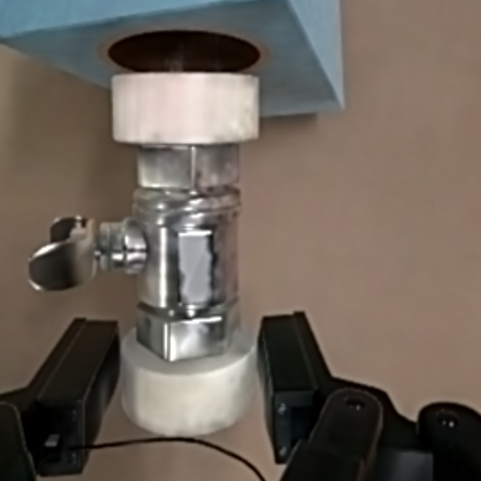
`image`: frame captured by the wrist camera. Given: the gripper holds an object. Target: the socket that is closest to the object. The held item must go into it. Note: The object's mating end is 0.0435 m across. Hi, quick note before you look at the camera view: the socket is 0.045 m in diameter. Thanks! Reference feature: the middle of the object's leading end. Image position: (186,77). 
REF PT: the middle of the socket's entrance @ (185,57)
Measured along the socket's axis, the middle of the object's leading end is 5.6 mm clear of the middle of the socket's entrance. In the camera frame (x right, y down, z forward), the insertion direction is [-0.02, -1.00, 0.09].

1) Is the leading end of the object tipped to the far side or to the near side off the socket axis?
Near side

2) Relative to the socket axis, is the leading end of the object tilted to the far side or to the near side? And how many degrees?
Near side, 12 degrees

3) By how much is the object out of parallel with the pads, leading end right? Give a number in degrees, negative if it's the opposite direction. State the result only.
+1
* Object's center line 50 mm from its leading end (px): (188,238)
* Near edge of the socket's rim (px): (185,29)
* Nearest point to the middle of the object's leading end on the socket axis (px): (185,76)
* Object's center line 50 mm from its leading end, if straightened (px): (188,244)
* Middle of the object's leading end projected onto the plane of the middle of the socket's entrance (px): (186,59)
